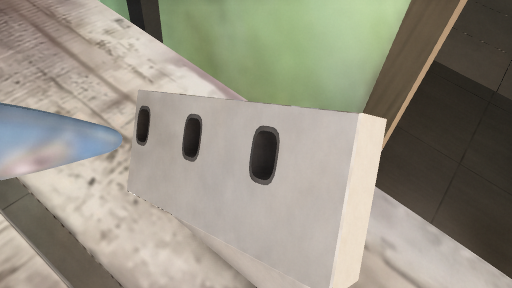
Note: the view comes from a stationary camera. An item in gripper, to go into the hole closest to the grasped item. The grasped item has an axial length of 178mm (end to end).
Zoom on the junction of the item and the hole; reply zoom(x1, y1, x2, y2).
zoom(0, 0, 280, 280)
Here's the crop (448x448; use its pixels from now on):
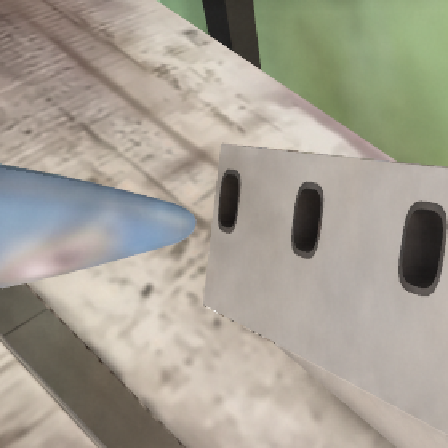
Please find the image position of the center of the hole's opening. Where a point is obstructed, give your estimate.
(307, 220)
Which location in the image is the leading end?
(194, 222)
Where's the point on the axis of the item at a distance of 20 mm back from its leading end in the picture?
(68, 224)
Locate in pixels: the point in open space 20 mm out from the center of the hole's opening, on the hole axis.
(223, 215)
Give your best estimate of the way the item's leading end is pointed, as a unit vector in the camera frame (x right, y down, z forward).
[0.67, -0.03, 0.75]
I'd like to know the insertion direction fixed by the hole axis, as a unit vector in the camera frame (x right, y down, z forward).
[0.65, 0.03, 0.76]
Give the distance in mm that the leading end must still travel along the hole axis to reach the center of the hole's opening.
25.4 mm
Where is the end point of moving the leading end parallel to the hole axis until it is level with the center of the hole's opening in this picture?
(305, 227)
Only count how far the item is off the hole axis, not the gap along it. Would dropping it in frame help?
No
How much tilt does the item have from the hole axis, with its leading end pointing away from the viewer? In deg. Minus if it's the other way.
-1
